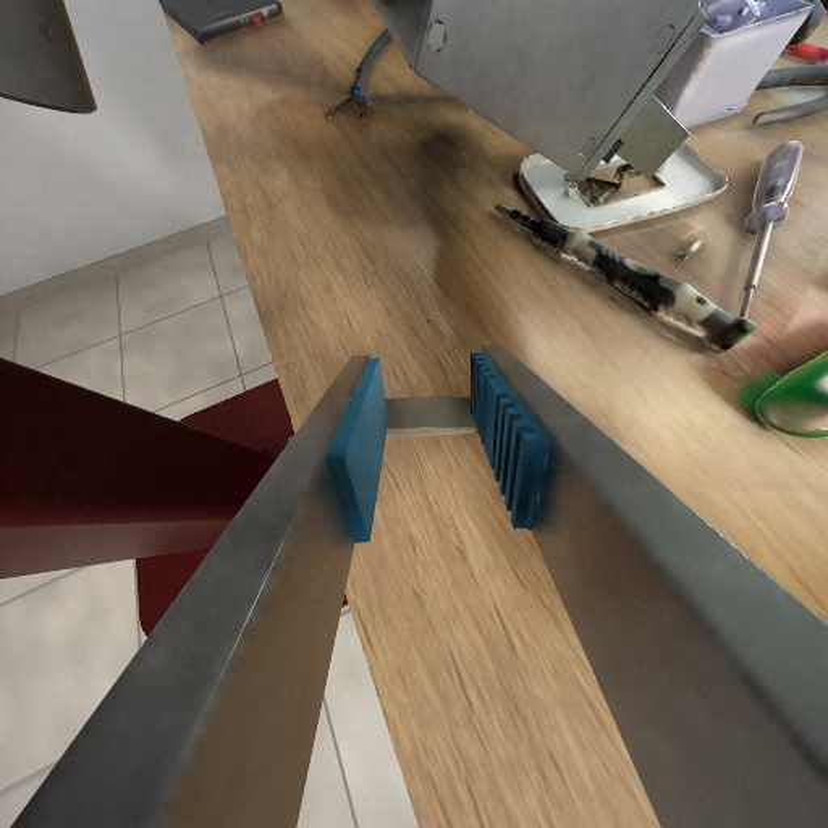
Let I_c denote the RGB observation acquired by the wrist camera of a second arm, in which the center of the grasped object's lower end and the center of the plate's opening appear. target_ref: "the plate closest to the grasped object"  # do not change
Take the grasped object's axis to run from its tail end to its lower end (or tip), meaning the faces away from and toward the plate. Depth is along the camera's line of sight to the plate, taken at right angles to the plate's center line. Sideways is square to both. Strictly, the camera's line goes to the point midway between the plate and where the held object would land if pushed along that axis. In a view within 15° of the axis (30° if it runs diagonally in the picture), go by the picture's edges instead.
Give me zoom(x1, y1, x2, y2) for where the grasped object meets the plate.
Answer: zoom(368, 30, 828, 490)
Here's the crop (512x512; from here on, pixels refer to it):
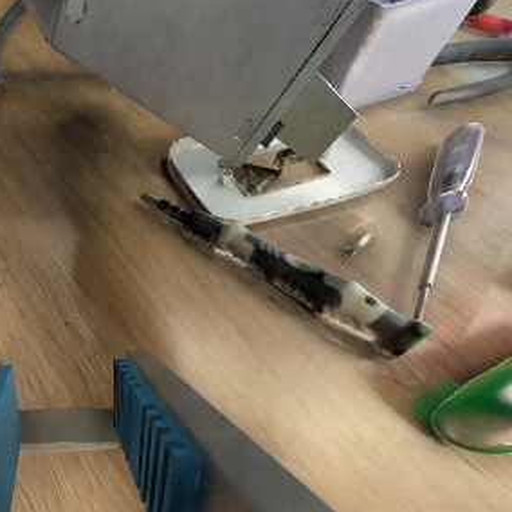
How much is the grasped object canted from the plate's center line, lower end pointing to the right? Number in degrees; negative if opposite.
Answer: 7
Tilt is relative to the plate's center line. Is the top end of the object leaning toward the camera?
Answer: Yes
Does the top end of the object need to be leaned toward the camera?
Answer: No
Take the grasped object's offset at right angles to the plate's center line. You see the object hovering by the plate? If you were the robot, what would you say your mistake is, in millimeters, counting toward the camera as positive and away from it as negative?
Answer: +16.8 mm
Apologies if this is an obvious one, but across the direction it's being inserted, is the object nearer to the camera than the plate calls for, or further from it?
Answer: nearer
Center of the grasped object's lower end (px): [293, 160]
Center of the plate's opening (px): [278, 158]
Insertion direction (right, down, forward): [0.06, 0.35, 0.94]
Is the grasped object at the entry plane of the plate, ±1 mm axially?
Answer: No
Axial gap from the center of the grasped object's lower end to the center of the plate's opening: 9.1 mm
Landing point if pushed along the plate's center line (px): [283, 177]
